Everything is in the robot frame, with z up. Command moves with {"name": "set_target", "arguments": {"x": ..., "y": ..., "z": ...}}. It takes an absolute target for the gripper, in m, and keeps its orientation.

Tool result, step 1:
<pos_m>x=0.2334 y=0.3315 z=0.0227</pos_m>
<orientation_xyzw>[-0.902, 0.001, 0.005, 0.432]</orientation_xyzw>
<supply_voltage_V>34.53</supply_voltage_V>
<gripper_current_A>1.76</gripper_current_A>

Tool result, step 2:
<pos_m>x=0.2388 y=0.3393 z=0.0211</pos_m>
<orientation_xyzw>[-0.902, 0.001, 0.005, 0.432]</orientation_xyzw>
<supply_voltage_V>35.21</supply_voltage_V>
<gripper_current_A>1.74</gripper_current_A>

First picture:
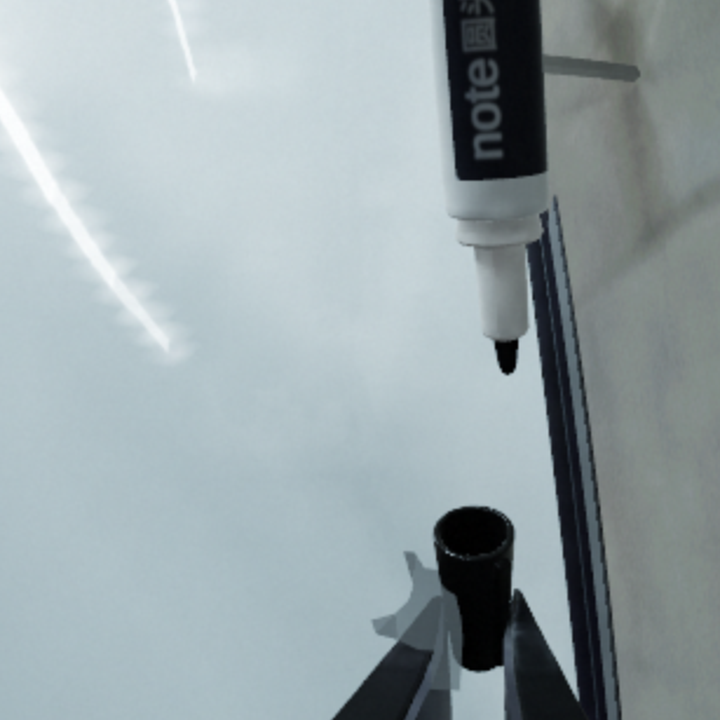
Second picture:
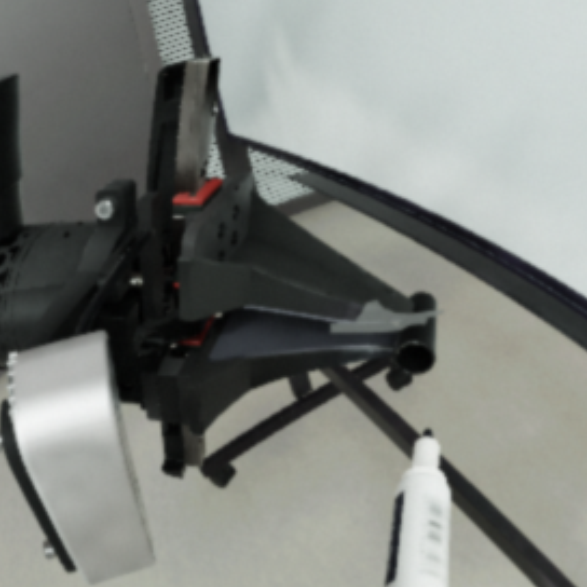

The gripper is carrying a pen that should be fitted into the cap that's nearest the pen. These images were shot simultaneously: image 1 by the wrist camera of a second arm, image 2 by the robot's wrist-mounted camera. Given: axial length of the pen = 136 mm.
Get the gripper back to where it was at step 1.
{"name": "set_target", "arguments": {"x": 0.2334, "y": 0.3315, "z": 0.0227}}

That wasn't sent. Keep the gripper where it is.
{"name": "set_target", "arguments": {"x": 0.2388, "y": 0.3393, "z": 0.0211}}
